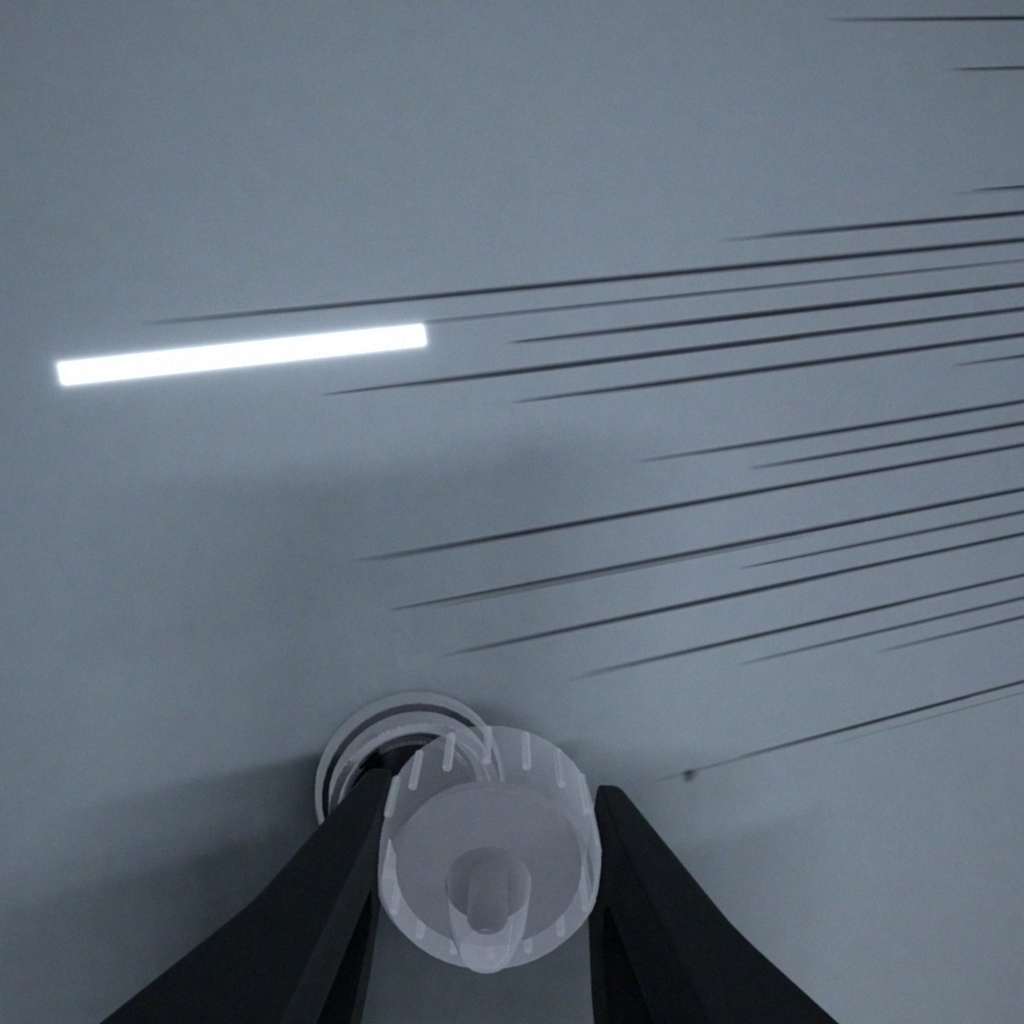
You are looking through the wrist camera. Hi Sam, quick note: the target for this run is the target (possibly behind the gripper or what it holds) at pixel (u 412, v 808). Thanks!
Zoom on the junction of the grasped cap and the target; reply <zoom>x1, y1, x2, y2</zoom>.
<zoom>280, 524, 780, 1024</zoom>
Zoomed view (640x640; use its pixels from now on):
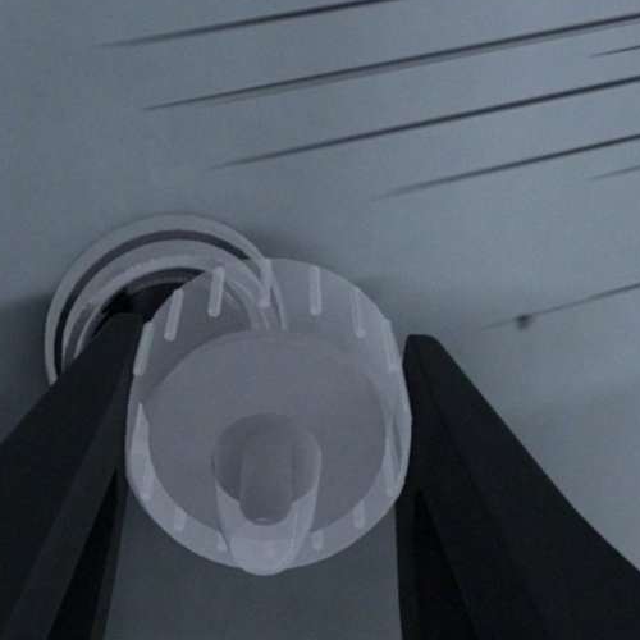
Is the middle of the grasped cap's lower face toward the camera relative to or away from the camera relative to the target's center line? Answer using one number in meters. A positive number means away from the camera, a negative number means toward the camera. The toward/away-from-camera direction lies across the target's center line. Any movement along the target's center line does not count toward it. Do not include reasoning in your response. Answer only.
0.003
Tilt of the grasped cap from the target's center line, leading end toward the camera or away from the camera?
toward
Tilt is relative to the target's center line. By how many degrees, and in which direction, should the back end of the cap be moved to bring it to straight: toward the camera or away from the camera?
4°, toward the camera
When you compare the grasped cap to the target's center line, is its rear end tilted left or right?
left
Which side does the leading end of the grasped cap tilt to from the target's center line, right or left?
right
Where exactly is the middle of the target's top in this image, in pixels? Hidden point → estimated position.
(169, 364)
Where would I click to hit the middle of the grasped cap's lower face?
(269, 378)
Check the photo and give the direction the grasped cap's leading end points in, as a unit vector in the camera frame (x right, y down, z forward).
[-0.01, -0.23, 0.97]
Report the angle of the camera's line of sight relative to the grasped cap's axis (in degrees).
36°
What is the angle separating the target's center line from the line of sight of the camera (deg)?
28°
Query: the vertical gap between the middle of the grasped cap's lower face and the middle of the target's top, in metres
0.006 m
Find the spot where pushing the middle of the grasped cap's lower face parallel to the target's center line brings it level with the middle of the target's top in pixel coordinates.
(259, 355)
